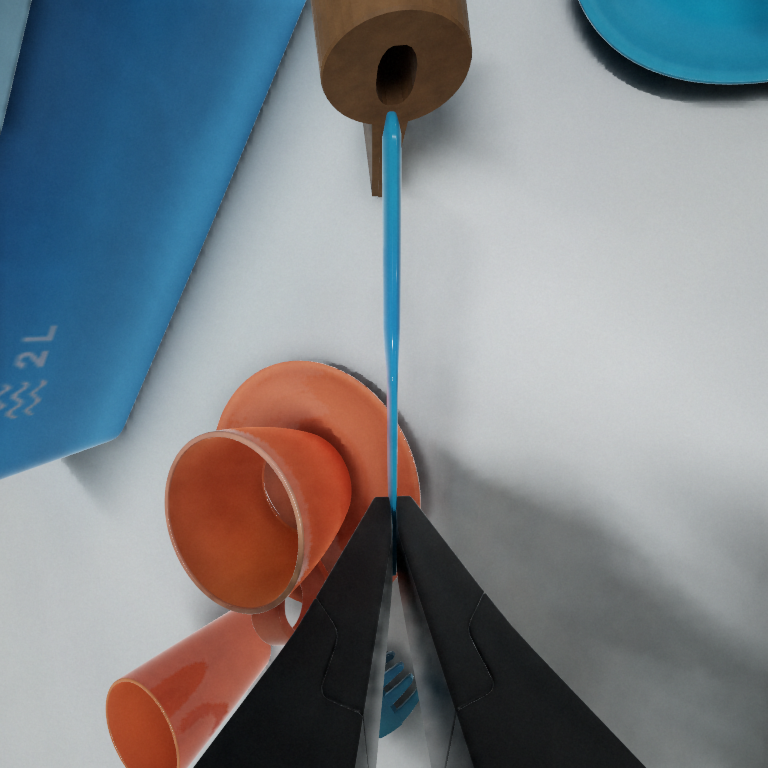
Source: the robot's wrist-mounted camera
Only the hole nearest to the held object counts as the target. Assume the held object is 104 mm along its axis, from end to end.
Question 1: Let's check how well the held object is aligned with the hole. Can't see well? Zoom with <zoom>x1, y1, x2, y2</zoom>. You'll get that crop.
<zoom>180, 0, 580, 400</zoom>
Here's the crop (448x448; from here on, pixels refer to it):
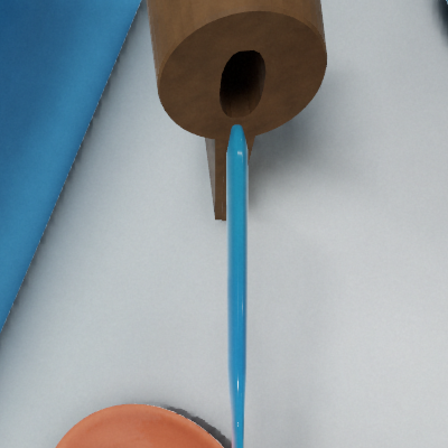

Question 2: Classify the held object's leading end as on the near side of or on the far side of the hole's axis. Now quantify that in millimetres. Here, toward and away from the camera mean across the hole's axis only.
Near side, 4.5 mm

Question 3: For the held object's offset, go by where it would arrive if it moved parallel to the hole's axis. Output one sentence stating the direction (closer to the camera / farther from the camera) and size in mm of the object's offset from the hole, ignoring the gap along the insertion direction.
The object is 4.5 mm closer to the camera.
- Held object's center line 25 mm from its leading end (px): (236, 271)
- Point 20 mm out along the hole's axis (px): (254, 191)
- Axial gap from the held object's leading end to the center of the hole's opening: 10.3 mm
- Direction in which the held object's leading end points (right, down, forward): [0.00, -0.98, -0.20]
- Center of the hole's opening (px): (242, 87)

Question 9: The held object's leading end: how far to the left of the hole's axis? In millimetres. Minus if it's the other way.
1.9

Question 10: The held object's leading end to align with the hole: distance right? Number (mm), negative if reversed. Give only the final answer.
1.9

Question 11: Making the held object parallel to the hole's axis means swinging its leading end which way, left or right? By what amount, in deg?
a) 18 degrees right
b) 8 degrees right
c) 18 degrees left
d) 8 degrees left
d

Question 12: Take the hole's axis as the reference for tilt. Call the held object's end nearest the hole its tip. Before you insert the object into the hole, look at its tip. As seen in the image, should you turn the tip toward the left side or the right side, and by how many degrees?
The left side, 8 degrees
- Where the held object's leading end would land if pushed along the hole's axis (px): (229, 71)
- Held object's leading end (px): (236, 128)

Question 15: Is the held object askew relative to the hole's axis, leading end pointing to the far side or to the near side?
Near side

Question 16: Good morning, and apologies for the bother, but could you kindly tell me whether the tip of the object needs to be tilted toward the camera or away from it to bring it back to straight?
Away
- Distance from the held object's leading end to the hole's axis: 4.9 mm
